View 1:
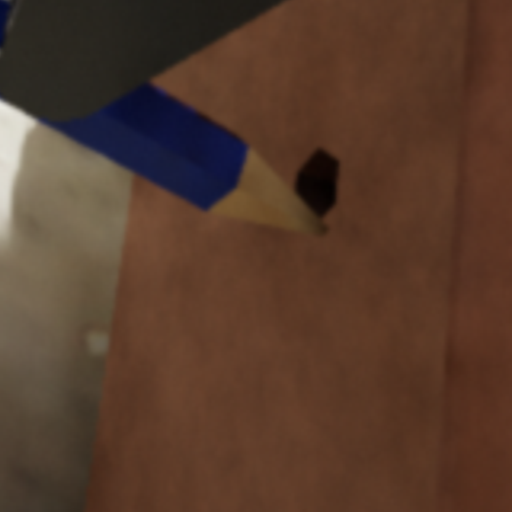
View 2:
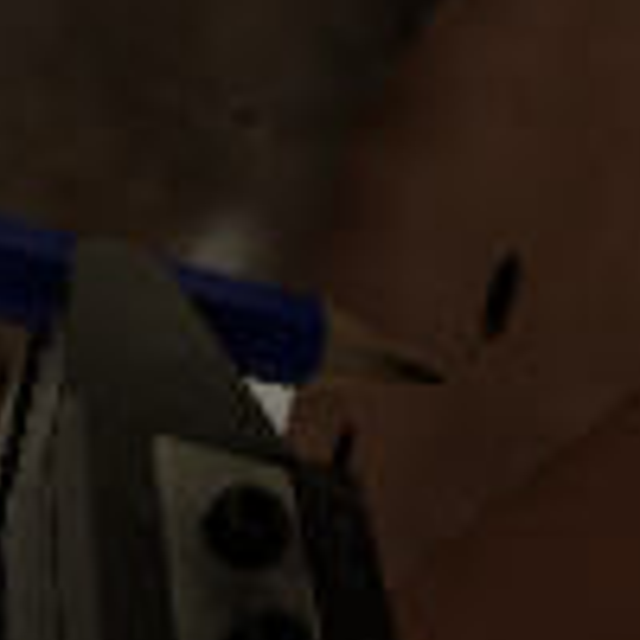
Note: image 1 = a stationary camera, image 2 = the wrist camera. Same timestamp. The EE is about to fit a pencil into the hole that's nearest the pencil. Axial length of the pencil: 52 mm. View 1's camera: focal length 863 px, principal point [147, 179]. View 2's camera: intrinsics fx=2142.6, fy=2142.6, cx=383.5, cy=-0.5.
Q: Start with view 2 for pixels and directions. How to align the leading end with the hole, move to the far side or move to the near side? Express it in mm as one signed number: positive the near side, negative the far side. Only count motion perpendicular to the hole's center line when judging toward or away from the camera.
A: 2.3
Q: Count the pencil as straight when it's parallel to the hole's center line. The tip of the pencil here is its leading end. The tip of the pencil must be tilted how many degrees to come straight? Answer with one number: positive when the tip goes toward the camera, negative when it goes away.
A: +15°
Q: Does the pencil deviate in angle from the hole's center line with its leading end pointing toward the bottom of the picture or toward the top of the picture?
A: up
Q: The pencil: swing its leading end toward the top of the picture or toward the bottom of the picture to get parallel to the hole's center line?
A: down
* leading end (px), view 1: [324, 231]
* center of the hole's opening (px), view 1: [315, 187]
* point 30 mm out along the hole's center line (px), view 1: [45, 123]
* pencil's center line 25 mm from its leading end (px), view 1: [116, 112]
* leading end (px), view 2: [440, 377]
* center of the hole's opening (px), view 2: [499, 298]
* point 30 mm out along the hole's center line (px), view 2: [171, 195]
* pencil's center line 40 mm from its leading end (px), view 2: [14, 271]
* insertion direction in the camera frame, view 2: [0.93, 0.31, 0.18]
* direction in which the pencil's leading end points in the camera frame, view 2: [0.85, 0.28, 0.43]
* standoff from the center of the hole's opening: 2.4 mm
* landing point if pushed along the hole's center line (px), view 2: [466, 385]
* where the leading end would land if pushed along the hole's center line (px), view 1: [345, 235]
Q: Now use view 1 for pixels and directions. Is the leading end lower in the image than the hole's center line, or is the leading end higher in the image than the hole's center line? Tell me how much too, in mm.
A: lower, 4.1 mm
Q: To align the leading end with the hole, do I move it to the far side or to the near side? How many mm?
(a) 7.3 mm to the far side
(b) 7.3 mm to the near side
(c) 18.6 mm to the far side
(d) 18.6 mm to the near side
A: a
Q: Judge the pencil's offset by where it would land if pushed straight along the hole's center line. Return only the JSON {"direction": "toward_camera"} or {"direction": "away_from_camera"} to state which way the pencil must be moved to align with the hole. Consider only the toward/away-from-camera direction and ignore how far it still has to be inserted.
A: {"direction": "away_from_camera"}
